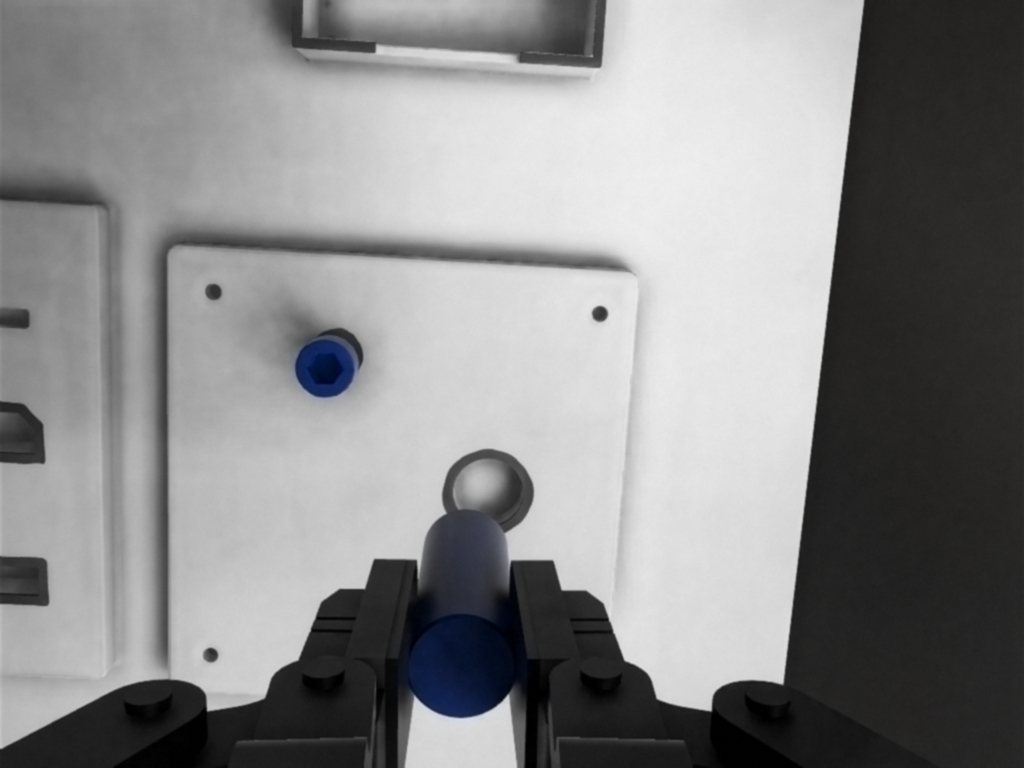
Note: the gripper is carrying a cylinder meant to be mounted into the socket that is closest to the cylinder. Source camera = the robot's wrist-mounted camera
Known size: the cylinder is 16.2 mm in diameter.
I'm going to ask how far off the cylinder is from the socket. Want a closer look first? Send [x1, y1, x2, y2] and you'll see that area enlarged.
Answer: [270, 330, 680, 740]
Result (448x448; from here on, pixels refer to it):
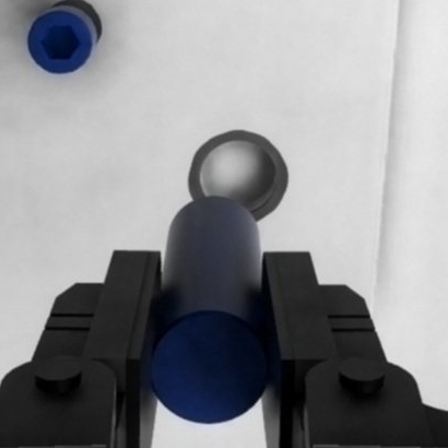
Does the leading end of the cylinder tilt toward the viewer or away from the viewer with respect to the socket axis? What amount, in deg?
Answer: 0°
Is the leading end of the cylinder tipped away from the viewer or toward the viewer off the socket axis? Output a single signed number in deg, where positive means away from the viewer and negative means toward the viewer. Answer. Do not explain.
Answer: 0
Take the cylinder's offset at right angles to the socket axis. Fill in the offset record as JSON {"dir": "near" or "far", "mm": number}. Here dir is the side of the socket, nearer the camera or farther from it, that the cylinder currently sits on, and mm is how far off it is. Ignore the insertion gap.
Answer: {"dir": "near", "mm": 3.3}
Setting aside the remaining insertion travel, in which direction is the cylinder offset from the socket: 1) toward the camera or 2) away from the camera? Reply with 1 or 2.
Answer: 1
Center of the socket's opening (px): (238, 178)
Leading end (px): (213, 238)
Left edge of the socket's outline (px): (199, 177)
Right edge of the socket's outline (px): (277, 178)
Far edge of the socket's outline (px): (238, 215)
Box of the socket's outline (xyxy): [200, 140, 276, 214]
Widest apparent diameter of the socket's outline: 77 px
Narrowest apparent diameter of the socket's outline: 73 px
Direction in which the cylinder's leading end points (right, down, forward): [-0.03, -0.19, 0.98]
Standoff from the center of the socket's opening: 48.2 mm
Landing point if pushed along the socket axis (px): (217, 163)
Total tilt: 0°
